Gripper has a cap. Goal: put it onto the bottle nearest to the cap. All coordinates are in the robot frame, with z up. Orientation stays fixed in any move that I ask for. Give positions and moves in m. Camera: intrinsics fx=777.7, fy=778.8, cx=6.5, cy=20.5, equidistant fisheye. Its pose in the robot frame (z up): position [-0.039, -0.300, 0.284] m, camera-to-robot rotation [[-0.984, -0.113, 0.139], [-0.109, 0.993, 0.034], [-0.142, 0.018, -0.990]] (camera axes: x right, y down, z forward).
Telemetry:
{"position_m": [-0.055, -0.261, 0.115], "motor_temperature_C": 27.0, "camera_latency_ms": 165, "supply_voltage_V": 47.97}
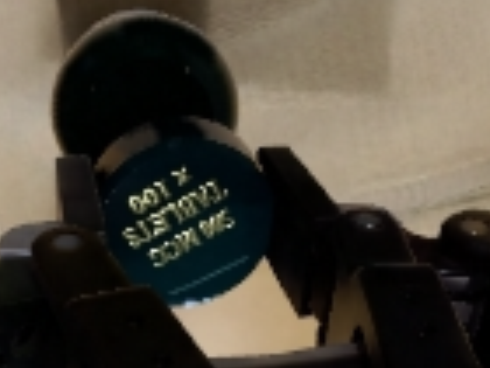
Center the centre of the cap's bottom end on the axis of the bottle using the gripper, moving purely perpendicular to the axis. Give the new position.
[-0.048, -0.276, 0.115]
